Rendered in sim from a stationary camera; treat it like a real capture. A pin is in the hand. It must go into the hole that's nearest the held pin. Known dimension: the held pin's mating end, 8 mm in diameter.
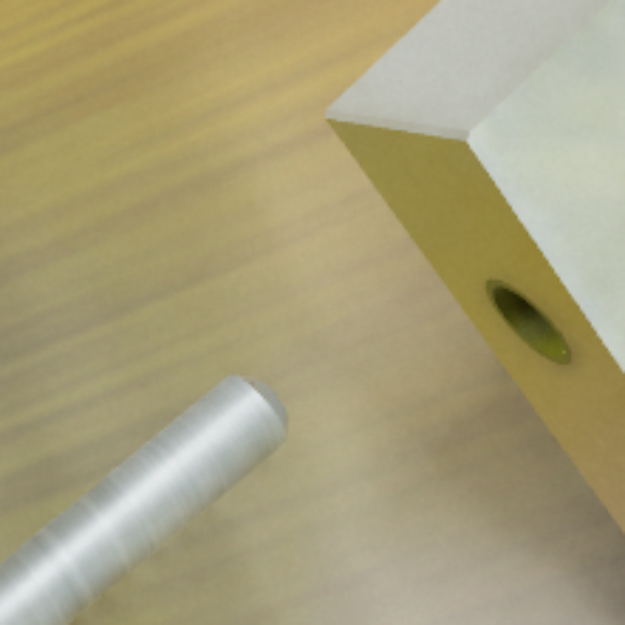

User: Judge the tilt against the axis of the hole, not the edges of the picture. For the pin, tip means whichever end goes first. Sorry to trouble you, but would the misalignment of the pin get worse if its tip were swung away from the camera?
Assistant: Yes
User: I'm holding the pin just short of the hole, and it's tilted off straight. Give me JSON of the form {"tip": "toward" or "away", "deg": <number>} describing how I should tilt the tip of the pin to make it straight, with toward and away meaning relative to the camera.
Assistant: {"tip": "toward", "deg": 8}
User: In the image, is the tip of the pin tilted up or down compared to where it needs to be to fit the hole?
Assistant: down
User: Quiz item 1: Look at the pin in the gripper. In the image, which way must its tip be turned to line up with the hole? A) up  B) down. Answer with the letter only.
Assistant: A
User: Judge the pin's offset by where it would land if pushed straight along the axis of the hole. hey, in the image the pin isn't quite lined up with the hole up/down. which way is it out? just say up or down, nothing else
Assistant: up
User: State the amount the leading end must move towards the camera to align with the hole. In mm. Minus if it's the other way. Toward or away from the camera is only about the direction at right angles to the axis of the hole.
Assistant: -3
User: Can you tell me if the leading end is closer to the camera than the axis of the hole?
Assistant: yes
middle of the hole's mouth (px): (528, 322)
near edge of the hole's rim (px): (540, 313)
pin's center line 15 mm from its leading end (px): (141, 504)
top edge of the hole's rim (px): (494, 287)
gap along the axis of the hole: 22 mm
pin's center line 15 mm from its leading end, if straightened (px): (146, 514)
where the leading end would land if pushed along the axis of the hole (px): (450, 230)
